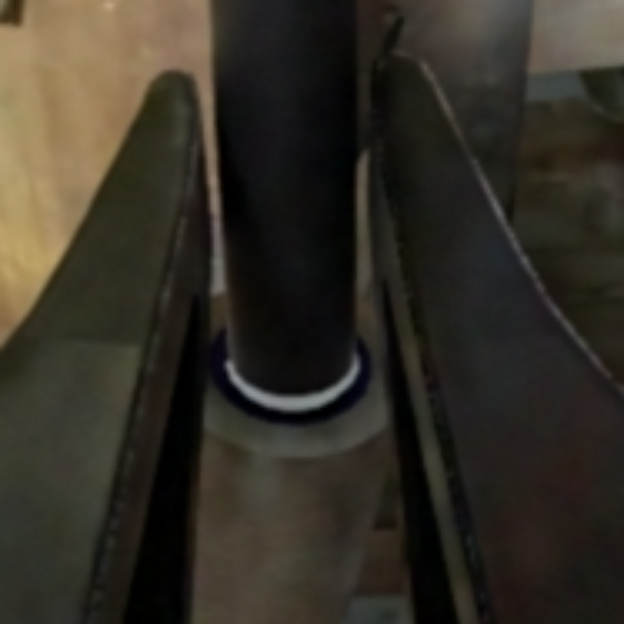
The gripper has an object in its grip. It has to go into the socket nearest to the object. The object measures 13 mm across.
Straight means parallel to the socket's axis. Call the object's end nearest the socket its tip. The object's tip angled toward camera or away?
toward
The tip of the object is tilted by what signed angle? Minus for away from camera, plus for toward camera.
+7°
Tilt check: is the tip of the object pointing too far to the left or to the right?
right
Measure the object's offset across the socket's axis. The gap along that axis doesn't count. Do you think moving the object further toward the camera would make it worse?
Yes
